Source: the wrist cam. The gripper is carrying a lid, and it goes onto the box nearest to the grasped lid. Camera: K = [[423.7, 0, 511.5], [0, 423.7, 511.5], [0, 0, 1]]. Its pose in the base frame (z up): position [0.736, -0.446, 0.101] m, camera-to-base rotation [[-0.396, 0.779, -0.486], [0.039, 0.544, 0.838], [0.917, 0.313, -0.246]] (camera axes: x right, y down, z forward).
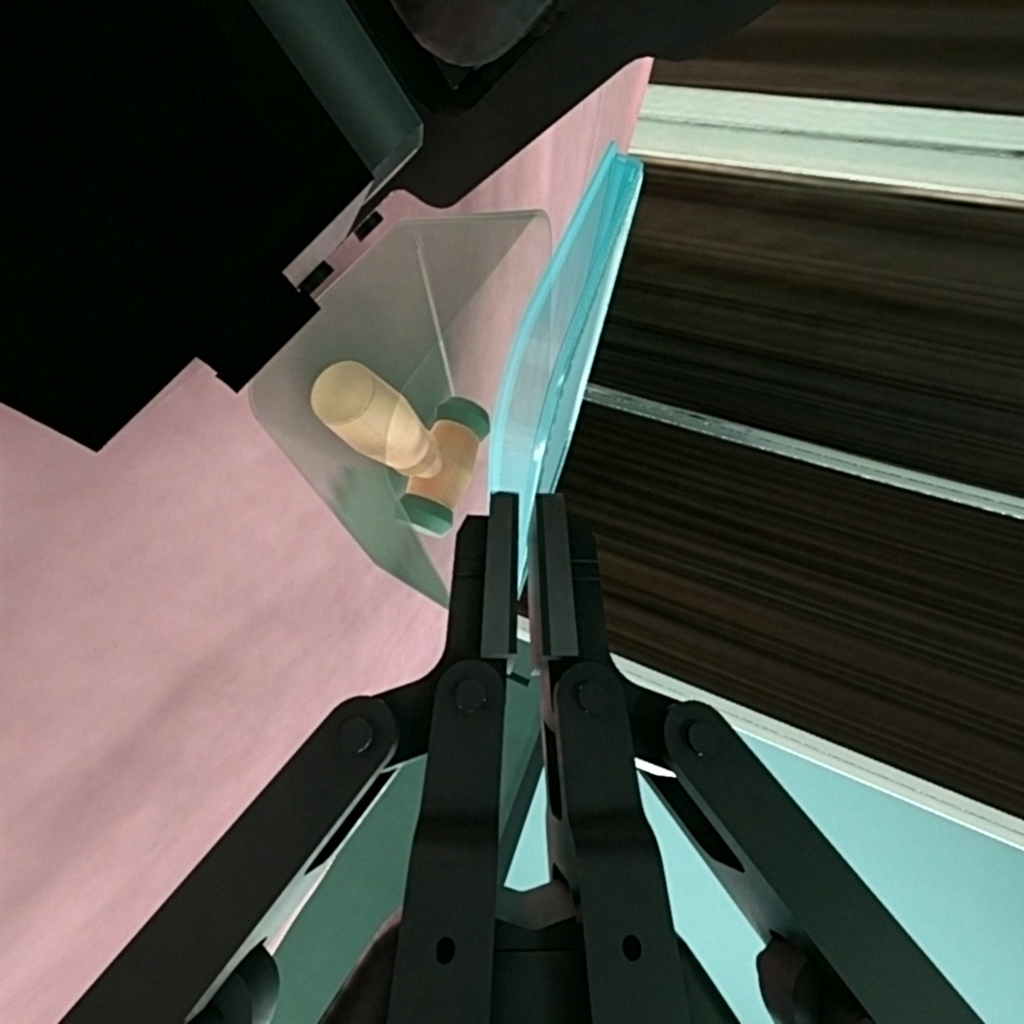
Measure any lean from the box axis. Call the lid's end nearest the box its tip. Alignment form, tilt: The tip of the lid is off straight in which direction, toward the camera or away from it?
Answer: The tip is off straight by 8° toward the camera.
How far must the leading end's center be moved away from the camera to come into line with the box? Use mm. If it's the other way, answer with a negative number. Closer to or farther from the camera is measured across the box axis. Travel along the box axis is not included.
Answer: 0.4
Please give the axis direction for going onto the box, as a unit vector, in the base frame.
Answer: [0.00, 0.00, -1.00]
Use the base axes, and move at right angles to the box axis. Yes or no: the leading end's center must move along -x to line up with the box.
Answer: no
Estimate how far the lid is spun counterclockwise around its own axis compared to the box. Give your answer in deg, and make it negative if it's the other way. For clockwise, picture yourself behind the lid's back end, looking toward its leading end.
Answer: -2
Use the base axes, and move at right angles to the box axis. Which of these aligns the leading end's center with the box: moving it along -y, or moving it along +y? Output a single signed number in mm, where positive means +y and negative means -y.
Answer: 9.2
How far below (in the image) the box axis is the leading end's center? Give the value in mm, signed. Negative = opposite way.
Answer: -13.8
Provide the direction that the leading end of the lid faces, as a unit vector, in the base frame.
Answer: [0.10, -0.11, -0.99]
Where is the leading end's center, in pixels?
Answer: (539, 425)
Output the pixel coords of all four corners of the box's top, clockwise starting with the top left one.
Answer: (551, 186), (546, 457), (463, 628), (357, 438)
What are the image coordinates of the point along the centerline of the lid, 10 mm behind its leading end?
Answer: (565, 432)
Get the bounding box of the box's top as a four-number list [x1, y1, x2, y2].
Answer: [357, 186, 551, 628]
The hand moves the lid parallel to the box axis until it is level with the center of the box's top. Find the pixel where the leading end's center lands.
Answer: (508, 416)
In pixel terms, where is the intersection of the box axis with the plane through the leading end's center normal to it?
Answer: (528, 461)
